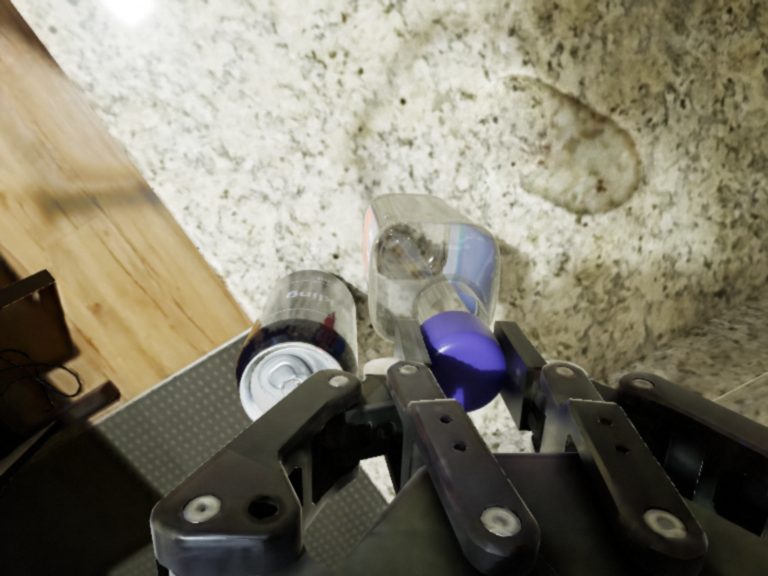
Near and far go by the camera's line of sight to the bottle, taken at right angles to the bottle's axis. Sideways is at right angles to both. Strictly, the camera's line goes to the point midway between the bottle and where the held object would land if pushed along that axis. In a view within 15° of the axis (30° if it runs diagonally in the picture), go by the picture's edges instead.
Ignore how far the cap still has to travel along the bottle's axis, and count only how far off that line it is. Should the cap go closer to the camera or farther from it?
Closer
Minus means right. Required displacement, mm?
-5.8 mm
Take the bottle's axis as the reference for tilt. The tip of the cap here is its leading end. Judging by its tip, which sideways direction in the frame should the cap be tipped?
Left
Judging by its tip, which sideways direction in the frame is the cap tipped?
Right
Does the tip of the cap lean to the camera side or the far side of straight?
It leans to the camera side, by 3°.
